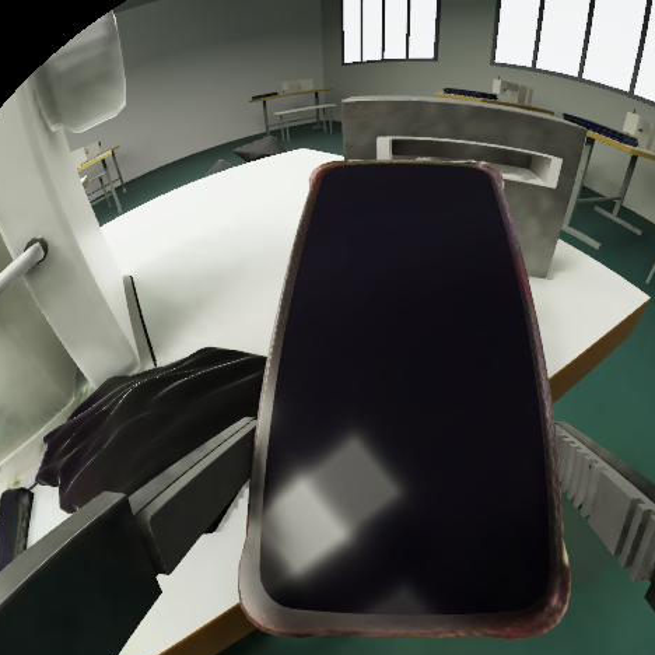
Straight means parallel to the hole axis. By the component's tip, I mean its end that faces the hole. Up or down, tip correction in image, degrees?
Down 16°
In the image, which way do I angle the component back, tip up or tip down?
Tip down
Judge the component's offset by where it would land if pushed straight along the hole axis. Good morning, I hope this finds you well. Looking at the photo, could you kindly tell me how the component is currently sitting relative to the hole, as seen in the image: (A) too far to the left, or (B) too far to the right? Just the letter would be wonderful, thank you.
A
